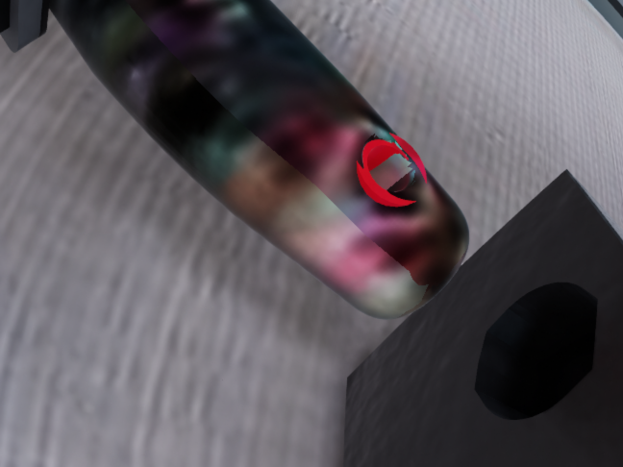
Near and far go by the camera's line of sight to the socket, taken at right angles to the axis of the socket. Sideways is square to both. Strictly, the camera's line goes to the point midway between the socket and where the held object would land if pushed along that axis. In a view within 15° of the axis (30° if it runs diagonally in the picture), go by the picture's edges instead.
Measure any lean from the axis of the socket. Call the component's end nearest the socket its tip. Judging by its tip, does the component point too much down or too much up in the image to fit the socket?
down
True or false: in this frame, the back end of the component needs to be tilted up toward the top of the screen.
False
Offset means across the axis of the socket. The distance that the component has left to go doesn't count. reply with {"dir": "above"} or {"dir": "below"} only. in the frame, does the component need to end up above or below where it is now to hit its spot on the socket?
{"dir": "below"}
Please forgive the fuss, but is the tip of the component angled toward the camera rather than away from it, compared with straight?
Yes
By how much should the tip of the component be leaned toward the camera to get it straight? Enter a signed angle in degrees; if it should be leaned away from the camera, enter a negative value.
-8°
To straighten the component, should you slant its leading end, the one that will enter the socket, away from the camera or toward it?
away
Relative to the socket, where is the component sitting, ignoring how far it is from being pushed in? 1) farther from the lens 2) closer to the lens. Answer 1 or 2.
1
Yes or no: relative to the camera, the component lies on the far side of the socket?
Yes
